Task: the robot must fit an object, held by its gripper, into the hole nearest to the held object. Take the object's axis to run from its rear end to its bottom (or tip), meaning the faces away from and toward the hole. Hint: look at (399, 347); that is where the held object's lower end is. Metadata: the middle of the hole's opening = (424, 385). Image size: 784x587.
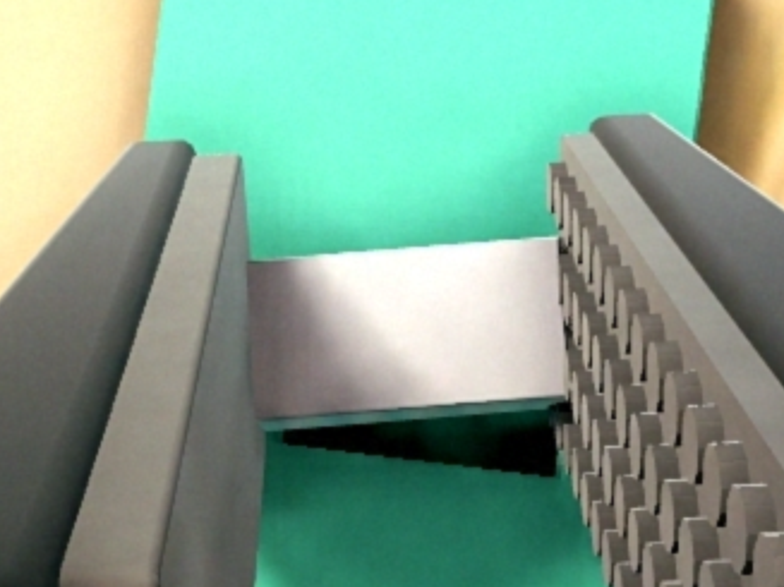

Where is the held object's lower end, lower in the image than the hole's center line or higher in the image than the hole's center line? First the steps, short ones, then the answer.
Bottom at (399, 347), hole at (424, 385)
Gap along the axis ≈ 4.2 mm
Pushed straight in, it lands at (401, 355)
Its miss has a component of 30.1 px toward the top of the picture
Scale that way ≈ 14.02 px/mm
Offset = 30.1 / 14.02 = 2.1 mm
Answer: Higher
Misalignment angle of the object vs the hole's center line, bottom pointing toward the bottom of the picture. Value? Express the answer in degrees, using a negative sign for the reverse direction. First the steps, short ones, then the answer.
Bottom at (399, 347)
10 mm back along its center line: (404, 332)
If it were straight, that would be at (395, 326)
The difference has a component of 5.7 px toward the bottom of the picture
At about 15.89 px/mm, that's 5.7 / 15.89 = 0.4 mm
Its rear end leans asin(0.4 / 10) = 2° that way, so its bottom points toward the top of the picture
Answer: -2
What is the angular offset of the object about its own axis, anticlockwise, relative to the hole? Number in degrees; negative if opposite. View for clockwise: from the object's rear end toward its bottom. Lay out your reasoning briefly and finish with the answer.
Across its bottom, its midline runs from (255, 359) to (544, 336)
Matched to the hole, that would run from (255, 329) to (543, 365)
So it's rolled about 12° anticlockwise
Answer: 12
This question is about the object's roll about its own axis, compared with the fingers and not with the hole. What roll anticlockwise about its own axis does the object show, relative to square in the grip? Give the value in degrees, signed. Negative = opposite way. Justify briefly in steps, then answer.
Across its bottom, its midline runs from (255, 359) to (544, 336)
Square in the fingers, that would run from (254, 355) to (544, 339)
So it's rolled about 1° anticlockwise
Answer: 1
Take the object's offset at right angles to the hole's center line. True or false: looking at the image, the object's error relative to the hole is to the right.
False
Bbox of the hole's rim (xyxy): [271, 292, 579, 478]
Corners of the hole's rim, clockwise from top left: (289, 292), (579, 327), (560, 478), (271, 442)
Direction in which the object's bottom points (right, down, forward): [-0.02, -0.04, 1.00]
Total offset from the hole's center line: 2.7 mm
